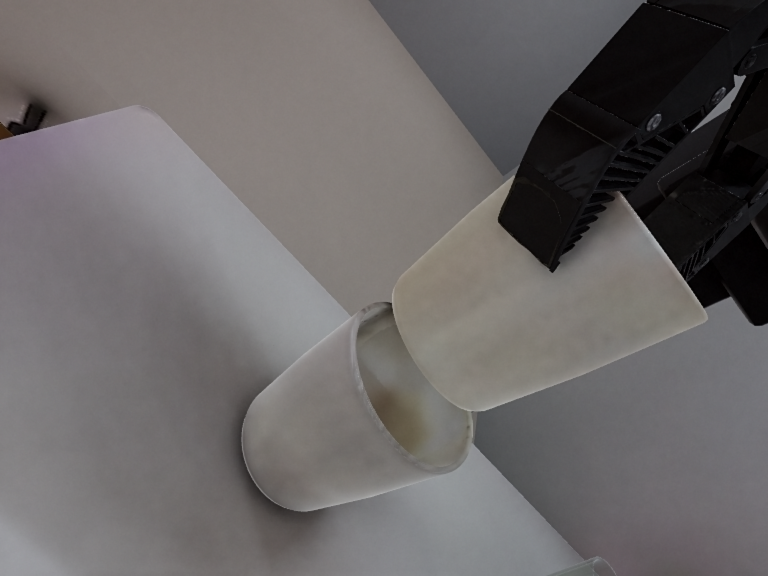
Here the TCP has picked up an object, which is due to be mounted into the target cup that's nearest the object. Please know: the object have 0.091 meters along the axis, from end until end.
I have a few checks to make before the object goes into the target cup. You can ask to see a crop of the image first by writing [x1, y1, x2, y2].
[290, 140, 710, 560]
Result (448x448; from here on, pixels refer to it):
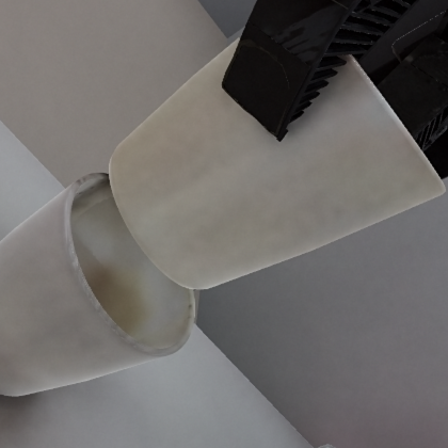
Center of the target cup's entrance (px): (136, 256)
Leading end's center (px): (159, 216)
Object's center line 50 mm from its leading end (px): (264, 151)
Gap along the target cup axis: 17.2 mm
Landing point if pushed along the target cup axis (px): (128, 234)
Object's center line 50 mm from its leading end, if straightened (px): (265, 156)
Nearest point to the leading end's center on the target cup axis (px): (168, 239)

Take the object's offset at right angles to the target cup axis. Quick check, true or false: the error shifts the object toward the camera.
False

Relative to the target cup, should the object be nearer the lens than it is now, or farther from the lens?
Nearer

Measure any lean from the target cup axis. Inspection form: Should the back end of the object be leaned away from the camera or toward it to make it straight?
The back end should be leaned 3° toward the camera.

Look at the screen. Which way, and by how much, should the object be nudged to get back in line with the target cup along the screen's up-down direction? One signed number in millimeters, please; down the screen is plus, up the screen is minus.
+9.7 mm

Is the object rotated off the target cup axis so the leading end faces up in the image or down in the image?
Down

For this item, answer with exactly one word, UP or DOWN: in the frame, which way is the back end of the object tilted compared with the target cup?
UP
